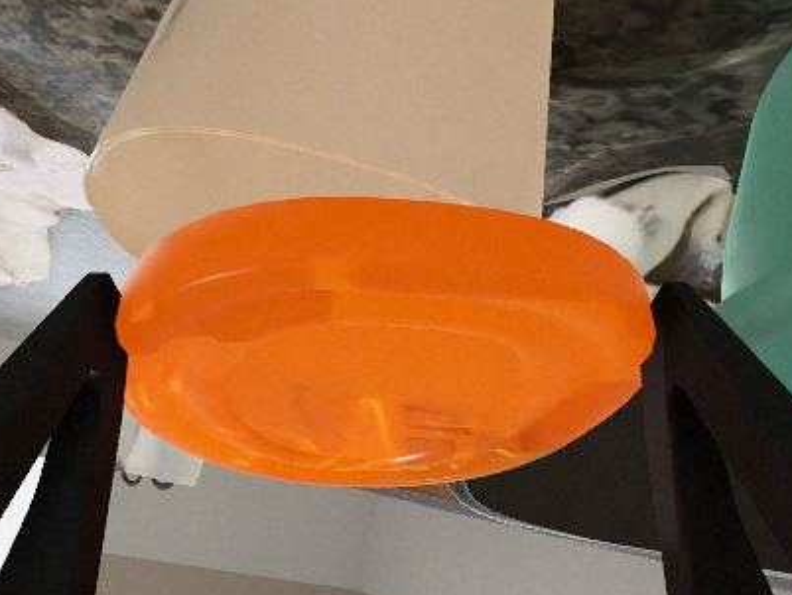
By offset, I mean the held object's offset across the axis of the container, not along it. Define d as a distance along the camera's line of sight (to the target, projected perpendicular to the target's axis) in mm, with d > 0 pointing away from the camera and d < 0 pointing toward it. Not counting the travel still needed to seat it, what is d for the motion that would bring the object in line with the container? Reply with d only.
-2.8
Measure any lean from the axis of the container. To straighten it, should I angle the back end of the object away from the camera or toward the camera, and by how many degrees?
Away from the camera, 13 degrees
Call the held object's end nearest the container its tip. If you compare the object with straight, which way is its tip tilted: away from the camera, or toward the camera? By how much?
Away from the camera, 13 degrees
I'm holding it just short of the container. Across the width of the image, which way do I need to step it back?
To the left.
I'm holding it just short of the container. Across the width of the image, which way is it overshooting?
To the right.
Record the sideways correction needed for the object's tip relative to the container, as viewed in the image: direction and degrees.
Right, 10°
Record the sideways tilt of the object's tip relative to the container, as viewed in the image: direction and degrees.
Left, 10°
